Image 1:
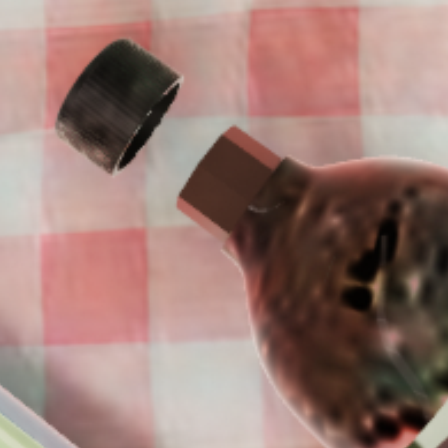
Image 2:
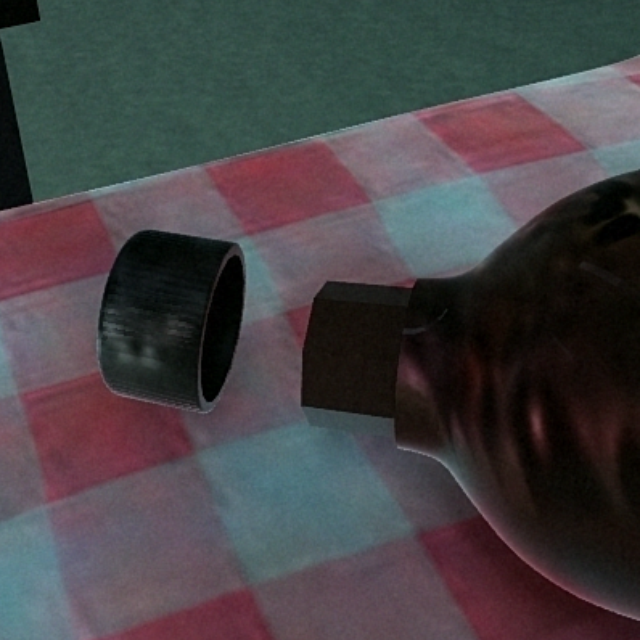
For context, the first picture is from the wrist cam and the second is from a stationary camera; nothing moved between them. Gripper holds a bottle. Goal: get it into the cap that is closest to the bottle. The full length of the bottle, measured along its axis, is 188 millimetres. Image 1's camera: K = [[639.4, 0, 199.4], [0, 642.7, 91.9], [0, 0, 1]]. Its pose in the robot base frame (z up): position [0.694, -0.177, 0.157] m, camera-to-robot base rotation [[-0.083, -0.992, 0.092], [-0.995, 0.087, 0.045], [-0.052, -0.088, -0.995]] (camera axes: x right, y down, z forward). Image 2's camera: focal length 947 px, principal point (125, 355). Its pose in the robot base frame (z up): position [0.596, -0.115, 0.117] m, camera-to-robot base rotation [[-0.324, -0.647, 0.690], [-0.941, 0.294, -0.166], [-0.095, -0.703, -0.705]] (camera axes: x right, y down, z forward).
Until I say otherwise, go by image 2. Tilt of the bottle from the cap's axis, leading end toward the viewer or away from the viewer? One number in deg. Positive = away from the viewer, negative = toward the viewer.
+5
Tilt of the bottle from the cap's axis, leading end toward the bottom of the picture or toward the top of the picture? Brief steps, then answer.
Leading end at (318, 353)
30 mm back along its center line: (519, 375)
If it were straight, that would be at (516, 389)
The difference has a component of 15.0 px toward the top of the picture
At about 6.7 px/mm, that's 15.0 / 6.7 = 2.2 mm
Its rear end leans asin(2.2 / 30) = 4° that way, so its leading end points toward the bottom of the picture
Answer: Down
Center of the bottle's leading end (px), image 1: (204, 165)
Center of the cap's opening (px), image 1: (149, 126)
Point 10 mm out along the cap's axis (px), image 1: (184, 151)
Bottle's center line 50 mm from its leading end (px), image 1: (390, 300)
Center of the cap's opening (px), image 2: (223, 329)
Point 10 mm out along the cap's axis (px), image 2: (283, 339)
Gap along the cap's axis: 15.8 mm
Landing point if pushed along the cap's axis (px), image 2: (223, 335)
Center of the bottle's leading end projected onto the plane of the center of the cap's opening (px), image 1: (150, 127)
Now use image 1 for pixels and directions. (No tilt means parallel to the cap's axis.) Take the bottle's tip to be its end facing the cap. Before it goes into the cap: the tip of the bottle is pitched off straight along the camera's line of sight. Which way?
Away from the lens
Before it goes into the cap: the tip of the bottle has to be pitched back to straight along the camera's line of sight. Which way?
Toward the lens
